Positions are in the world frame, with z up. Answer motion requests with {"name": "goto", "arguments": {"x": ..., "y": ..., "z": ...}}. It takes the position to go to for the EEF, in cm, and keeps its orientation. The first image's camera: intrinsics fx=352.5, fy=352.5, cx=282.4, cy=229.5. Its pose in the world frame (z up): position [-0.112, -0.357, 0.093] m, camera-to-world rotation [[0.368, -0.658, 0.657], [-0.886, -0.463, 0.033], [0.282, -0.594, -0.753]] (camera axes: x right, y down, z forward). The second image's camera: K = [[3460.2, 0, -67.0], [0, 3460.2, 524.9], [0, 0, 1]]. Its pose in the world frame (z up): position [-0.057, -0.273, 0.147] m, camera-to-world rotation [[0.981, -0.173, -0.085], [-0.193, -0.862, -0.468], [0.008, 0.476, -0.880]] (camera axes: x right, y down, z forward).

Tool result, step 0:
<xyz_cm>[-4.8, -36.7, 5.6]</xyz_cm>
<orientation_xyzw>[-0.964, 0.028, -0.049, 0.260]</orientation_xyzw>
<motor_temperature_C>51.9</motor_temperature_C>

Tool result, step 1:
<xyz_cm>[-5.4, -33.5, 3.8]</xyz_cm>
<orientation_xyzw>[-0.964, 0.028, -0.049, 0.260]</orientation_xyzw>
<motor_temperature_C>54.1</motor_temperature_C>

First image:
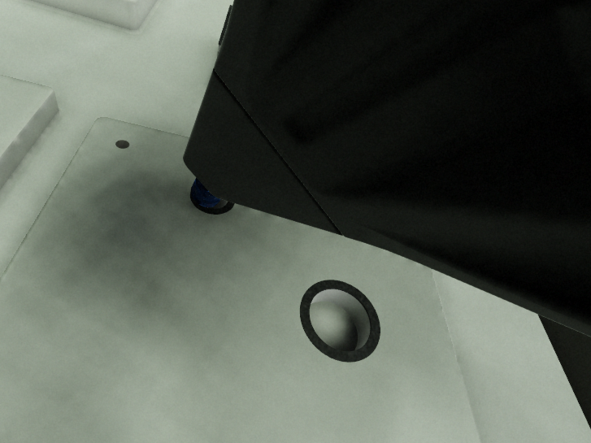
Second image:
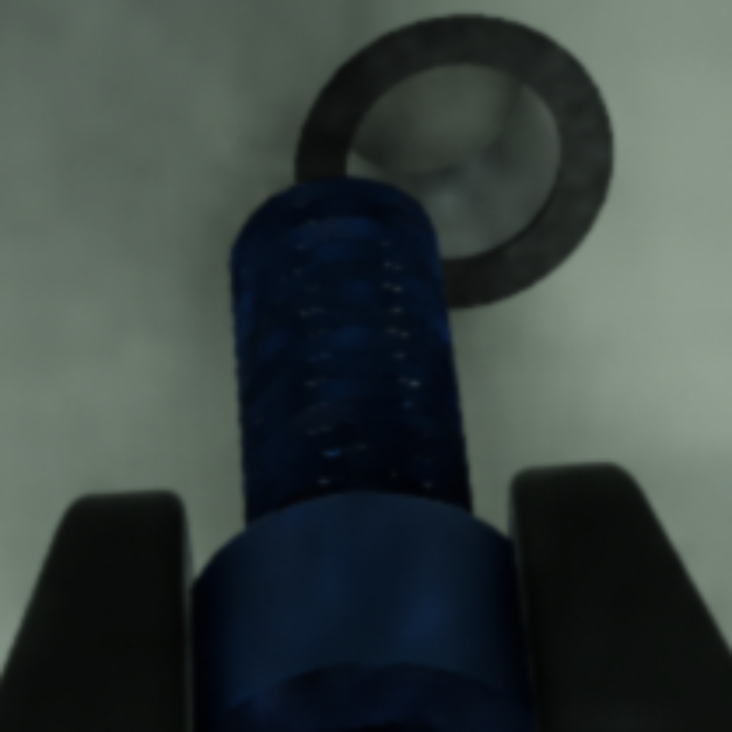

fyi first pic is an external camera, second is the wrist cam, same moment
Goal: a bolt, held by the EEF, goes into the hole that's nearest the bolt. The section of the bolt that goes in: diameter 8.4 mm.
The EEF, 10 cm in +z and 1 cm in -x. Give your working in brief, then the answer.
Now at [-5.4, -33.5, 3.8]
Move by [-1.0, 0.0, 10.0]
x: -5.4 - 1.0 = -6.4
y: -33.5 + 0.0 = -33.5
z: 3.8 + 10.0 = 13.8
So: {"name": "goto", "arguments": {"x": -6.4, "y": -33.5, "z": 13.8}}

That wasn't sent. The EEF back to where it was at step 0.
{"name": "goto", "arguments": {"x": -4.8, "y": -36.7, "z": 5.6}}

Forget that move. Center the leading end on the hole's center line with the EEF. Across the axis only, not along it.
{"name": "goto", "arguments": {"x": -4.8, "y": -33.5, "z": 3.8}}
